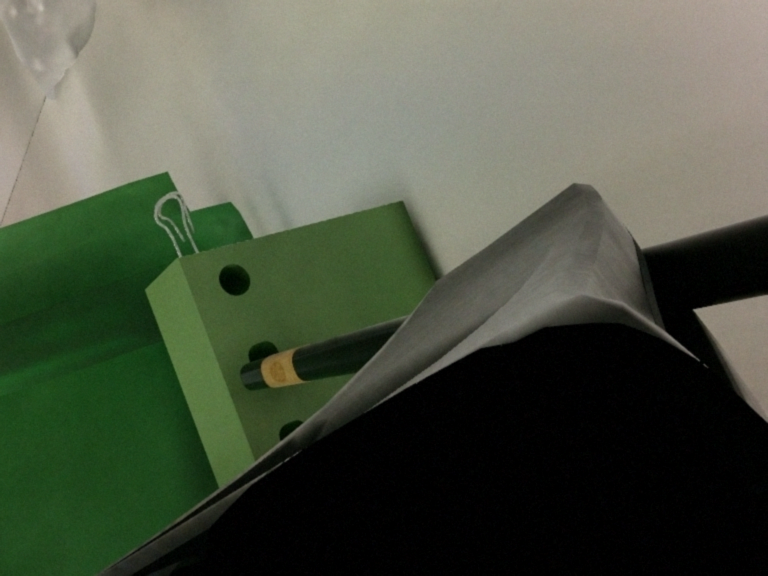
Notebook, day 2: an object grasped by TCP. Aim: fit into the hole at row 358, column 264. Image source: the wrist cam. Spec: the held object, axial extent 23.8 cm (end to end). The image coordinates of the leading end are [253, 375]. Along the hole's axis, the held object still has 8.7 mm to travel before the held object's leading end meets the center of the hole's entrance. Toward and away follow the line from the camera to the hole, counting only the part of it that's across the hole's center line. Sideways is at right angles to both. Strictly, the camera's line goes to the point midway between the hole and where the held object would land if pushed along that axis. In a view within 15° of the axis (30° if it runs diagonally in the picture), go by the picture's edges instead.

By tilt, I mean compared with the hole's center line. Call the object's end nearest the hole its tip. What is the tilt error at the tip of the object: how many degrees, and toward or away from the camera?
8° away from the camera

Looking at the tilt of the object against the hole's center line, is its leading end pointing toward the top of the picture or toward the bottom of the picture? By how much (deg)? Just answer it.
Up, 4 degrees

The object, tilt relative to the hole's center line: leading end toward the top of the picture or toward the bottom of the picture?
Up

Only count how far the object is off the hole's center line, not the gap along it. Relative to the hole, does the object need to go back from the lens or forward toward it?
Back from the lens, 8.9 mm.
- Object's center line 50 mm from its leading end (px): [334, 356]
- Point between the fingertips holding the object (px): [544, 305]
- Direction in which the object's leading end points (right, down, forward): [-0.44, 0.17, 0.88]
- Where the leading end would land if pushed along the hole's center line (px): [240, 382]
